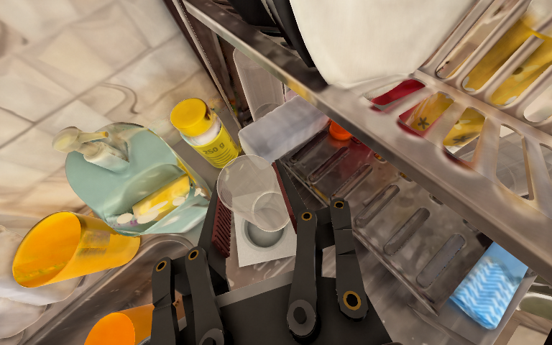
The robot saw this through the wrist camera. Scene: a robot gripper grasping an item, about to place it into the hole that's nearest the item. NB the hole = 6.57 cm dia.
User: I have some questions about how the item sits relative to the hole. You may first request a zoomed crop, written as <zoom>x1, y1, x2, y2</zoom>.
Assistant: <zoom>220, 160, 340, 280</zoom>
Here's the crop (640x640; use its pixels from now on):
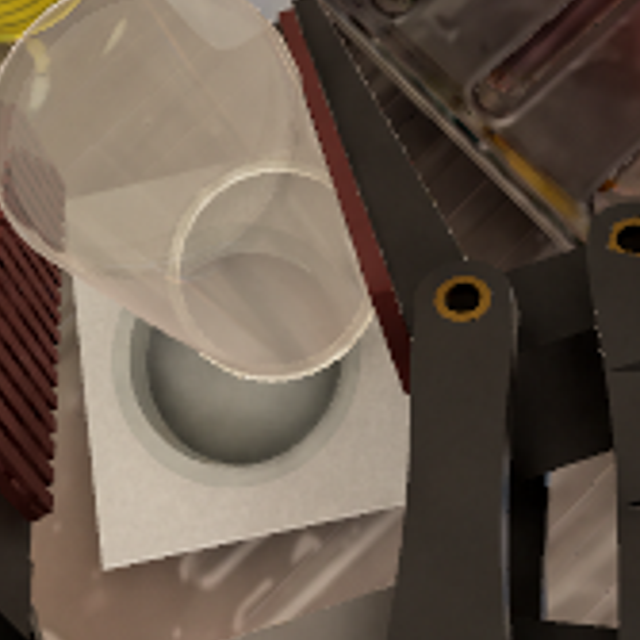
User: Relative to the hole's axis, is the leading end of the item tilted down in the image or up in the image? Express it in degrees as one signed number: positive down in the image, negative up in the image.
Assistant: 0.6
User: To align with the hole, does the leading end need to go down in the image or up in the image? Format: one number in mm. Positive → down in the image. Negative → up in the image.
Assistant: 19
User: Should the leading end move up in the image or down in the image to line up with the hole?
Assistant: down
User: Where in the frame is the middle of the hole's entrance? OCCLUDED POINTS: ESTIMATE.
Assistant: [234, 349]
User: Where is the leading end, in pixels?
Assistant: [274, 266]
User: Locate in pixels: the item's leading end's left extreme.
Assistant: [168, 268]
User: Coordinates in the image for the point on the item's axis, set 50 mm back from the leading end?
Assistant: [238, 225]
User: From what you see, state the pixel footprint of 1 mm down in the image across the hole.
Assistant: 3.4
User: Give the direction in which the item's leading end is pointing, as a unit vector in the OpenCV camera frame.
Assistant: [0.14, 0.38, 0.91]
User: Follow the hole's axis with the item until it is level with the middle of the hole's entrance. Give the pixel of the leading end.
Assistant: [289, 284]
